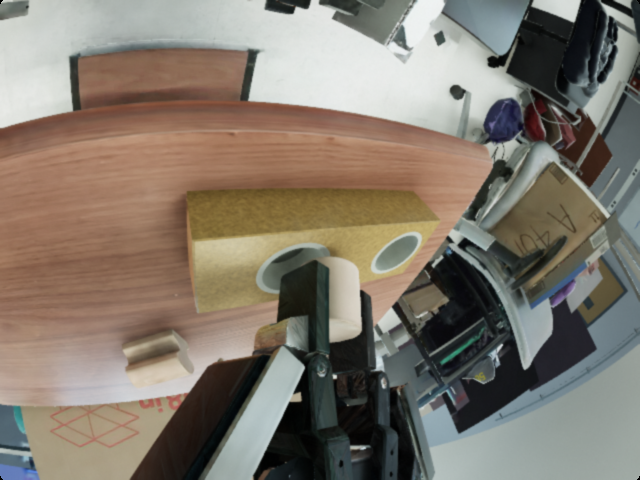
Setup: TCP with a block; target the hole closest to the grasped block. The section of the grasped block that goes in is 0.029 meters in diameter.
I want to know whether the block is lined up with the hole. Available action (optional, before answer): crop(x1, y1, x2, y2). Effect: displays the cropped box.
crop(210, 150, 390, 330)
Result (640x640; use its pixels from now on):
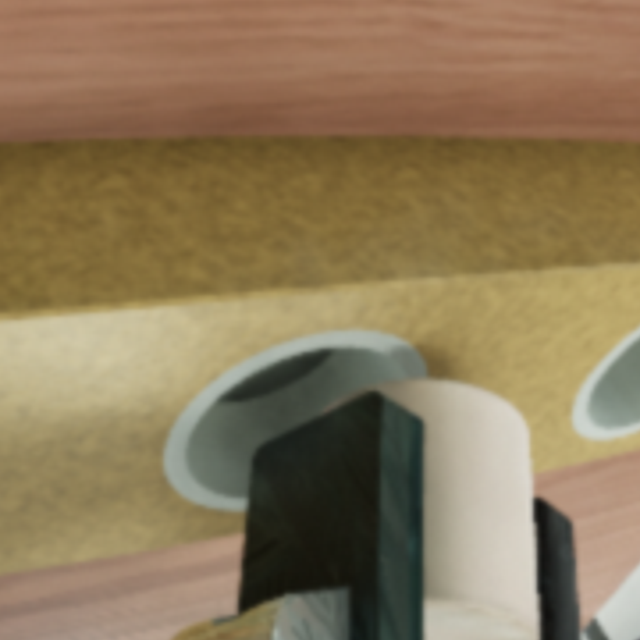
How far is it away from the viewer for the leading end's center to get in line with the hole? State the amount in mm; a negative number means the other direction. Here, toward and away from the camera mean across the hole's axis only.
-5.3
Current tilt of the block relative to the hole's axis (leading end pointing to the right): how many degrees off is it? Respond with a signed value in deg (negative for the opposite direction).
+24
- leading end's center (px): (420, 438)
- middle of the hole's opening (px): (299, 428)
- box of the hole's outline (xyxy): [186, 347, 408, 498]
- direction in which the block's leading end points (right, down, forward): [0.02, -0.78, 0.63]
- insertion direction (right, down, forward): [-0.41, -0.71, 0.58]
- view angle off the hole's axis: 58 degrees
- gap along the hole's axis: 6.6 mm
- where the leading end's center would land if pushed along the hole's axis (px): (399, 401)
